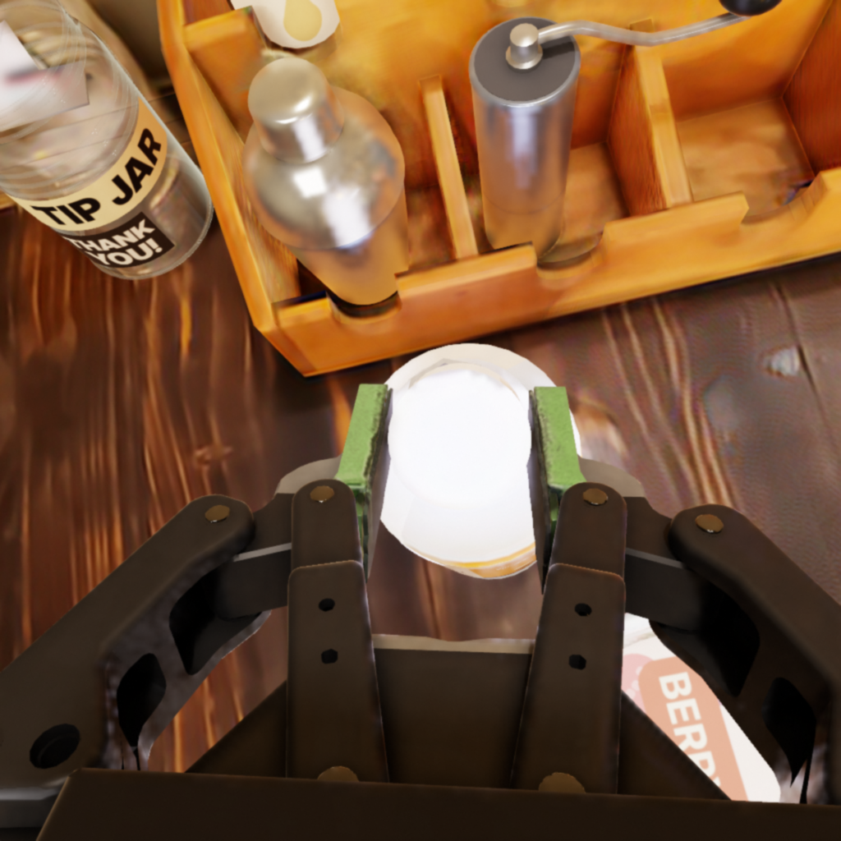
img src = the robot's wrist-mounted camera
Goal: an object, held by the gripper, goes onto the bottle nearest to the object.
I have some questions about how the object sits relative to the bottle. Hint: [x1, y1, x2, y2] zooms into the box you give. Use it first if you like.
[340, 340, 640, 640]
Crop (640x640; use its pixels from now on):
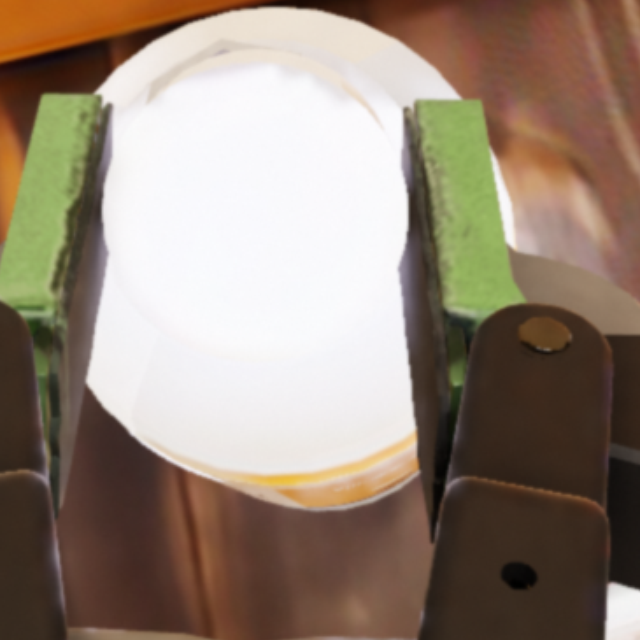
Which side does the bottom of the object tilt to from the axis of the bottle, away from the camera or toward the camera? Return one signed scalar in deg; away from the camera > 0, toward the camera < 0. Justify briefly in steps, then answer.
Bottom at (258, 185)
20 mm back along its center line: (253, 217)
If it were straight, that would be at (242, 138)
The difference has a component of 73.2 px toward the camera
At about 9.0 px/mm, that's 73.2 / 9.0 = 8.1 mm
Its rear end leans asin(8.1 / 20) = 24° that way, so its bottom points away from the camera
So: 24
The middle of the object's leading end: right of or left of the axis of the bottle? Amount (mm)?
Right, 0.6 mm
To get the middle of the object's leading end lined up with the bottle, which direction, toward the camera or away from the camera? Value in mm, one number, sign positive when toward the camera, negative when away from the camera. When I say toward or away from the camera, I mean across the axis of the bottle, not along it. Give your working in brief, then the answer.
Bottom at (258, 185), bottle at (237, 139)
Gap along the axis ≈ 7.4 mm
Pushed straight on, it lands at (263, 200)
Its miss has a component of 66.6 px toward the camera
Scale that way ≈ 7.58 px/mm
Offset = 66.6 / 7.58 = 8.8 mm
So: -8.8
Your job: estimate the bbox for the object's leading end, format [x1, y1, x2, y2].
[123, 49, 395, 317]
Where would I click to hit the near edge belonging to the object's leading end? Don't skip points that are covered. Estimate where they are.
(308, 309)
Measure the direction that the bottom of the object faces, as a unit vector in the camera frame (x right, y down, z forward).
[0.09, -0.16, 0.98]
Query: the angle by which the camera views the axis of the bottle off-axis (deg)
17°
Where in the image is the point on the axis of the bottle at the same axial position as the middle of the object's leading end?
(230, 122)
